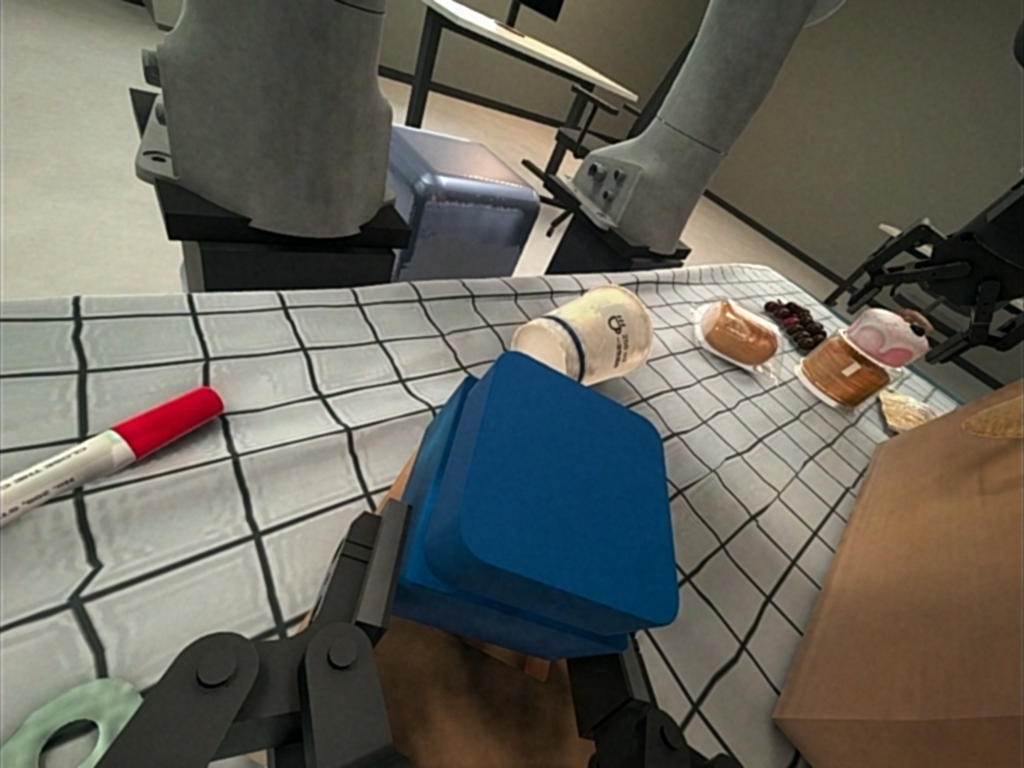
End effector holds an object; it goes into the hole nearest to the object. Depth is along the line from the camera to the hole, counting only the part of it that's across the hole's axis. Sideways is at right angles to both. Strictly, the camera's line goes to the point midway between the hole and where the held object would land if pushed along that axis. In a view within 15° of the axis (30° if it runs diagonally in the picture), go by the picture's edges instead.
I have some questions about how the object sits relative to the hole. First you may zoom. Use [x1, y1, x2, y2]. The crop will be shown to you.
[220, 278, 710, 768]
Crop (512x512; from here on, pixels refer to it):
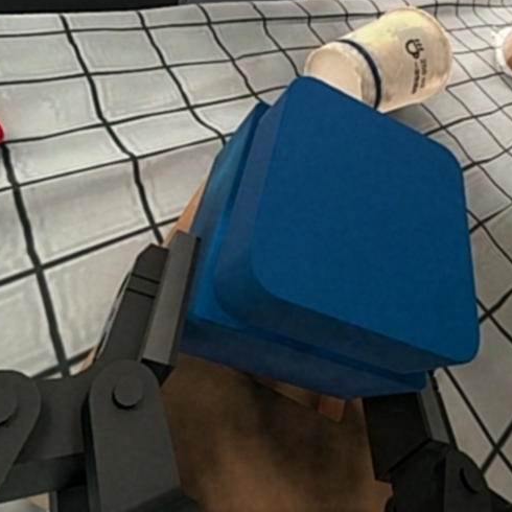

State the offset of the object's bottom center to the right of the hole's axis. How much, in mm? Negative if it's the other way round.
-5.0

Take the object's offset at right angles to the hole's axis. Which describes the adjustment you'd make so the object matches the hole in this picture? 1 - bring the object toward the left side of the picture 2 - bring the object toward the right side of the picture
2

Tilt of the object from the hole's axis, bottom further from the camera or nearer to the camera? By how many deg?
further, 3°

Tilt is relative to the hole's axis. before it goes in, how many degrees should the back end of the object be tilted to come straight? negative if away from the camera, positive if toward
-3°

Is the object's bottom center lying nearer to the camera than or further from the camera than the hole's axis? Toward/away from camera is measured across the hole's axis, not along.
nearer

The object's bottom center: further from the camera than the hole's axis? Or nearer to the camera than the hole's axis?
nearer

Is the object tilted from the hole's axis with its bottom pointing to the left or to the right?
left

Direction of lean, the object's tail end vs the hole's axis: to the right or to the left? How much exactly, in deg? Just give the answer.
right, 12°

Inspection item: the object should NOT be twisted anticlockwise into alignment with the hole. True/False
True

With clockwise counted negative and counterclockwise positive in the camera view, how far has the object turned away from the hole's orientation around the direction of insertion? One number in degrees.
+12°

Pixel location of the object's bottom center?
(276, 267)

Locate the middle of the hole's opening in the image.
(281, 284)

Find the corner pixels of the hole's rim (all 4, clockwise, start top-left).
(237, 182), (373, 251), (340, 423), (153, 329)

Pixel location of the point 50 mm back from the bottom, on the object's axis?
(363, 213)

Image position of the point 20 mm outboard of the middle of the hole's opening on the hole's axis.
(300, 258)

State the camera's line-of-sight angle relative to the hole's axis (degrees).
31°

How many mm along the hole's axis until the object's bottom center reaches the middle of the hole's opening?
15.7 mm

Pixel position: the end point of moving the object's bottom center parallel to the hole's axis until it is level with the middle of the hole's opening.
(261, 287)

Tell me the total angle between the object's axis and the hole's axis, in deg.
12°
